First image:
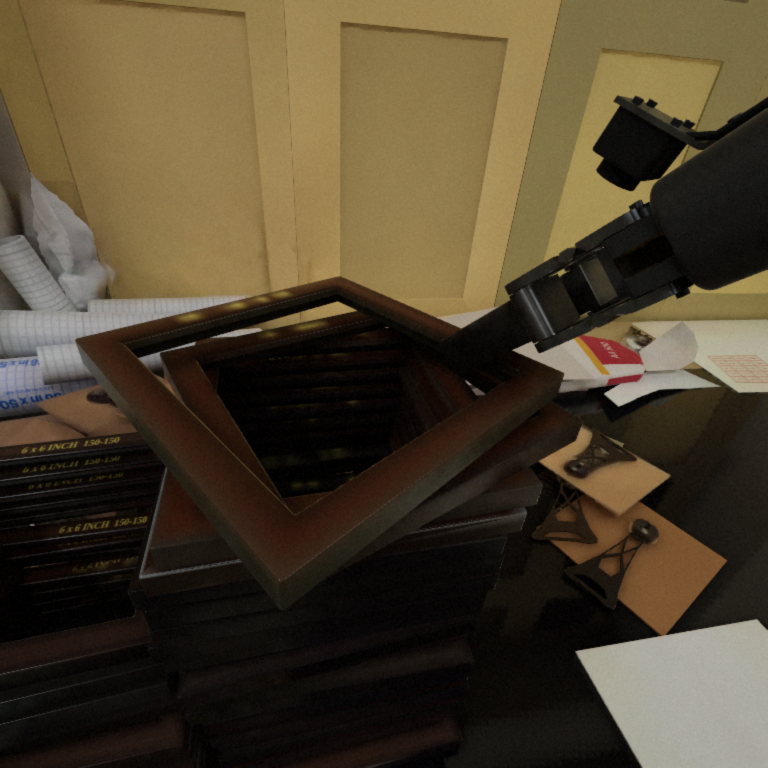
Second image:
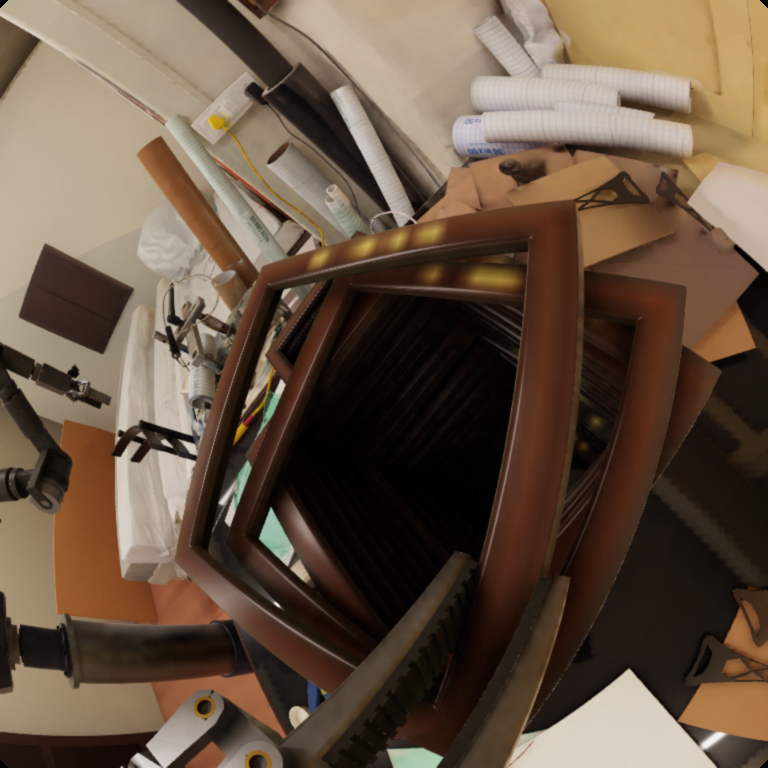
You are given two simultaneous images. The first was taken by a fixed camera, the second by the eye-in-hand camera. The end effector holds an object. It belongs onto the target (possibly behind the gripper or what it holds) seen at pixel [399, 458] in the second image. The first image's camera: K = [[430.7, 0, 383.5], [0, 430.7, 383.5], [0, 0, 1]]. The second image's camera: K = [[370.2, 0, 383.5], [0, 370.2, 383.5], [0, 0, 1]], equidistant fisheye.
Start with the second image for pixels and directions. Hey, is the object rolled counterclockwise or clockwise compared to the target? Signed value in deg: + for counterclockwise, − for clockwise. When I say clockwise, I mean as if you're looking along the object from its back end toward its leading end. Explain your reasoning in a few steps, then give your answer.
Across its leading end, its midline runs from (291, 642) to (392, 250)
Matched to the target, that would run from (266, 621) to (422, 247)
So it's rolled about 11° counterclockwise
=> 11
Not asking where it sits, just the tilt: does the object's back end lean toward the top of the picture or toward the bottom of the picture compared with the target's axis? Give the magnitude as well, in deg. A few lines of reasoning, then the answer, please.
Leading end at (340, 439)
10 mm back along its center line: (323, 433)
If it were straight, that would be at (323, 433)
The difference has a component of 0.1 px toward the bottom of the picture
At about 2.61 px/mm, that's 0.1 / 2.61 = 0.0 mm
Its back end leans asin(0.0 / 10) = 0° that way
=> 0 deg
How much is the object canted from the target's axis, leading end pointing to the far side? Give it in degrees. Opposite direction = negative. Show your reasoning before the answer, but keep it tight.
If it were straight, the object would be seen about 44° from end-on
It's seen about 43° from end-on
Its back end leans 44 - 43 = 1° to the near side, so its leading end points to the far side
=> 1
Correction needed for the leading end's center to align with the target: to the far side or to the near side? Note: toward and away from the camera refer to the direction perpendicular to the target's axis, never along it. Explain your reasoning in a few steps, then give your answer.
The second image: leading end at (340, 439), target at (399, 458)
The first image: leading end at (324, 379), target at (357, 383)
Let g be the gap along the axis, d the offset away from the second image's camera, and s the offset downward in the second image
s ≈ 0.1 mm
In the second image it looks 25.0 mm out along the axis: 0.56 g + 0.83 d = 25.0
In the first image it looks 1.5 mm out along the axis: 0.84 g - 0.33 d - 0.43 s = 1.5
Solving: g = 10.8 mm, d = 22.8 mm
=> near side
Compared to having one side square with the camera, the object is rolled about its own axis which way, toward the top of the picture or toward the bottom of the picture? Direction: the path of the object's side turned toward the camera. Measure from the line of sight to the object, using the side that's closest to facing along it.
up
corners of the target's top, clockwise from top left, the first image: (158, 352), (392, 302), (585, 419), (273, 584)
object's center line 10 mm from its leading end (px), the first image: (324, 363)
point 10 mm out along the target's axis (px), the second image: (385, 454)
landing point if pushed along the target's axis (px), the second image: (357, 444)
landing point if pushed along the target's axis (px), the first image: (324, 396)
